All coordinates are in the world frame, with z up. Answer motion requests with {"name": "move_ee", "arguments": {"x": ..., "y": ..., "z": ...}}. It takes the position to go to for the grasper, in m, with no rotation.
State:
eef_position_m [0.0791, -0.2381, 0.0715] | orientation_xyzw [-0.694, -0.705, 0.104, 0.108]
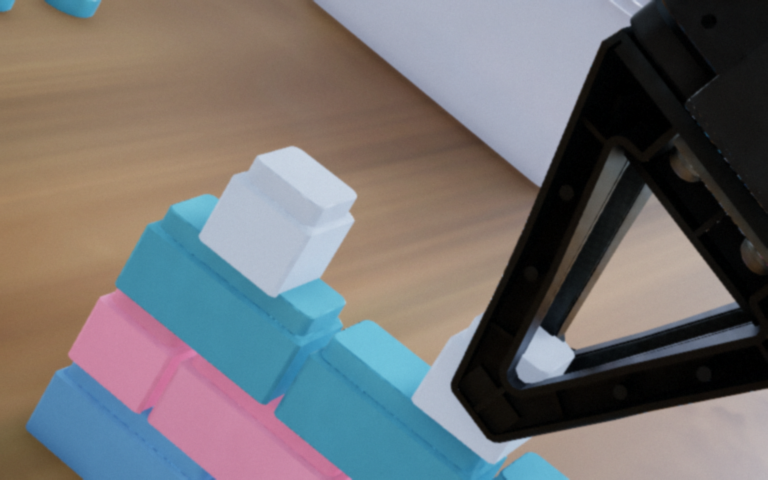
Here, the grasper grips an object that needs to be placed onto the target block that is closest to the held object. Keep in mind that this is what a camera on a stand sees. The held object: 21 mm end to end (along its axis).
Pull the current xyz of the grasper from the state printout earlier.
[0.0791, -0.2381, 0.0715]

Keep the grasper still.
{"name": "move_ee", "arguments": {"x": 0.0791, "y": -0.2381, "z": 0.0715}}
